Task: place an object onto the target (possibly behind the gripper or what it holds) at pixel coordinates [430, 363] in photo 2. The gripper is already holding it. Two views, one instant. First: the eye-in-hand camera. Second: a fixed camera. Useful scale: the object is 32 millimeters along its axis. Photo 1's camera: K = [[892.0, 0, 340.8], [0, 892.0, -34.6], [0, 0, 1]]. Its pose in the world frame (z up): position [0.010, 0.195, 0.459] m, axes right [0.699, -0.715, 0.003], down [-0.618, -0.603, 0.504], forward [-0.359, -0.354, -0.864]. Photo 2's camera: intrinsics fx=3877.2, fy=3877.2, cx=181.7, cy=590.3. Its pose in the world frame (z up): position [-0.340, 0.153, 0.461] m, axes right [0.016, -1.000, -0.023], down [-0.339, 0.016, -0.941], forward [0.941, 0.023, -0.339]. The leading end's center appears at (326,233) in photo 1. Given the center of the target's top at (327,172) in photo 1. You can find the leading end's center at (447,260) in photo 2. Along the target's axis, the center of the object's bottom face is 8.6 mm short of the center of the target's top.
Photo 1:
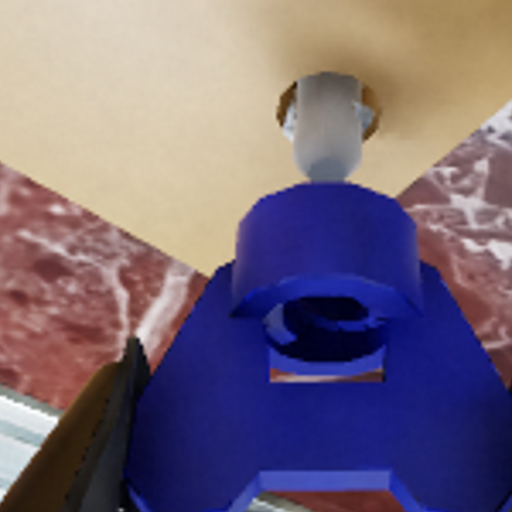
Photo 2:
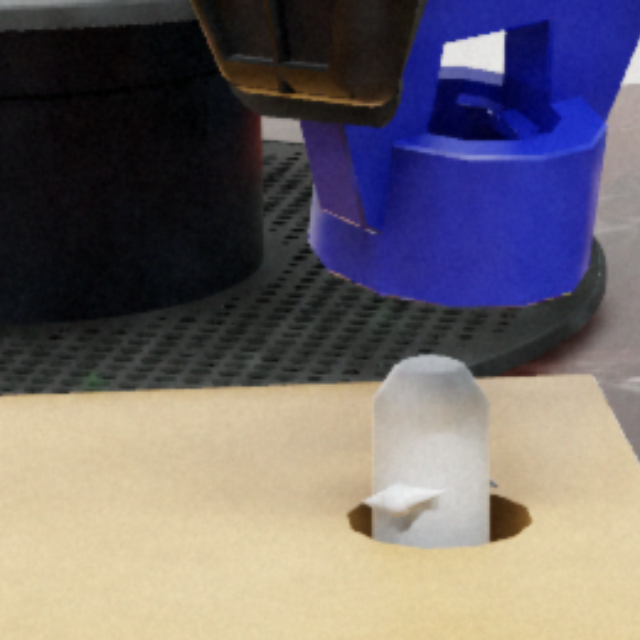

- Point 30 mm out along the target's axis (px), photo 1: (323,386)
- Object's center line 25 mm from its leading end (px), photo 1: (325,453)
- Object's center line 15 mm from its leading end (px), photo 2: (469,75)
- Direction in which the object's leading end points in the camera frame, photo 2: [-0.08, 0.90, 0.43]
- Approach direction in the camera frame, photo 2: [0.02, 0.94, 0.34]
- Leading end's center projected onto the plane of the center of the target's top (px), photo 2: (447,367)
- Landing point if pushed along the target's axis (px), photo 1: (327,182)
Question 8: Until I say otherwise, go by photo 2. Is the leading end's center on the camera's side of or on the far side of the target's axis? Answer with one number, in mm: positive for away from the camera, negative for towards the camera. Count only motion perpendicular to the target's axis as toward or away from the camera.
-1
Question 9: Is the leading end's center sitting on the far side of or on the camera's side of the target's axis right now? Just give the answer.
Camera's side
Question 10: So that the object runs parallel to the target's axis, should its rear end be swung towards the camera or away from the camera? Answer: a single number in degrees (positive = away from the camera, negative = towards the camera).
6
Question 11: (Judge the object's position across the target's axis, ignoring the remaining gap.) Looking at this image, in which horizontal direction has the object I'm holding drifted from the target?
To the right.
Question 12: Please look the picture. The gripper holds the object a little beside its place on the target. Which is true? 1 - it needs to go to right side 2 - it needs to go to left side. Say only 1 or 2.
2
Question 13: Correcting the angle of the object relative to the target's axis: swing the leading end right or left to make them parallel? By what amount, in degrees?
Right, 6 degrees
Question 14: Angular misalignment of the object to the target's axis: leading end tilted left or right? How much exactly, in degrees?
Left, 6 degrees
